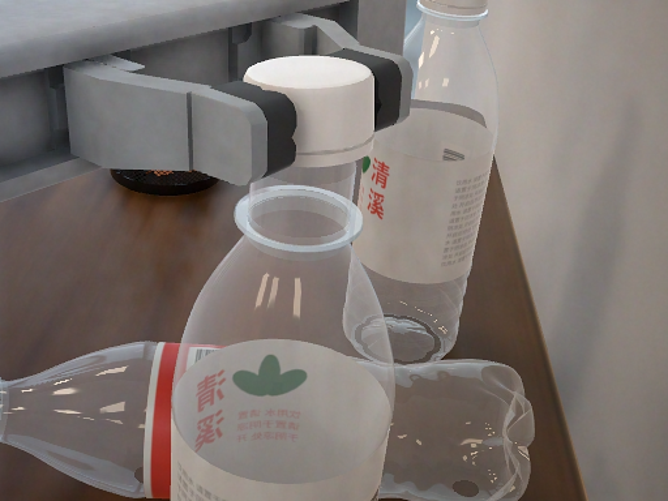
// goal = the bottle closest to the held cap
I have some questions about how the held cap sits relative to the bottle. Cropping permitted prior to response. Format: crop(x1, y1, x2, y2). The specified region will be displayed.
crop(130, 0, 480, 350)
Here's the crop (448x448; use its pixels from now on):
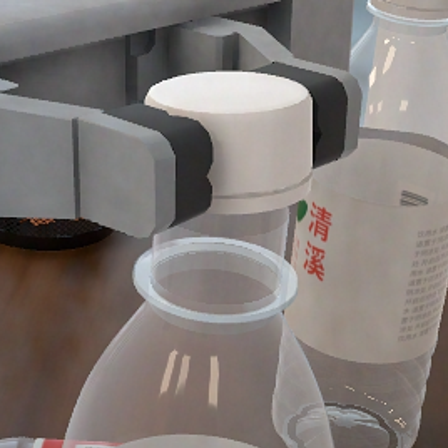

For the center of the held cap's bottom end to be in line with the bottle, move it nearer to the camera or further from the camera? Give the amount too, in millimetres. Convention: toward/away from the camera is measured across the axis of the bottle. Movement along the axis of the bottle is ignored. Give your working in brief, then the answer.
Lower end at (229, 185), bottle at (216, 271)
Gap along the axis ≈ 20.5 mm
Pushed straight on, it lands at (220, 280)
Its miss has a component of 8.7 px nearer to the camera
Scale that way ≈ 2.4 px/mm
Offset = 8.7 / 2.4 = 3.6 mm
So: further, 3.6 mm

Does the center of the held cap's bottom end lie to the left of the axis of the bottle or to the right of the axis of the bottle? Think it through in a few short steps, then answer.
Lower end at (229, 185), bottle at (216, 271)
Gap along the axis ≈ 20.5 mm
Pushed straight on, it lands at (220, 280)
Its miss has a component of 4.9 px to the right
Scale that way ≈ 5.05 px/mm
Offset = 4.9 / 5.05 = 1.0 mm
So: right

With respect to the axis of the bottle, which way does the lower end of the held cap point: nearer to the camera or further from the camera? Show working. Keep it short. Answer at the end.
Lower end at (229, 185)
10 mm back along its center line: (228, 134)
If it were straight, that would be at (233, 136)
The difference has a component of 1.7 px further from the camera
At about 2.03 px/mm, that's 1.7 / 2.03 = 0.8 mm
Its top leans asin(0.8 / 10) = 5° that way, so its lower end points nearer to the camera
So: nearer

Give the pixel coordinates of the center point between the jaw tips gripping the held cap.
(272, 155)

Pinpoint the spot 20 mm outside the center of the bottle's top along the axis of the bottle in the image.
(224, 179)
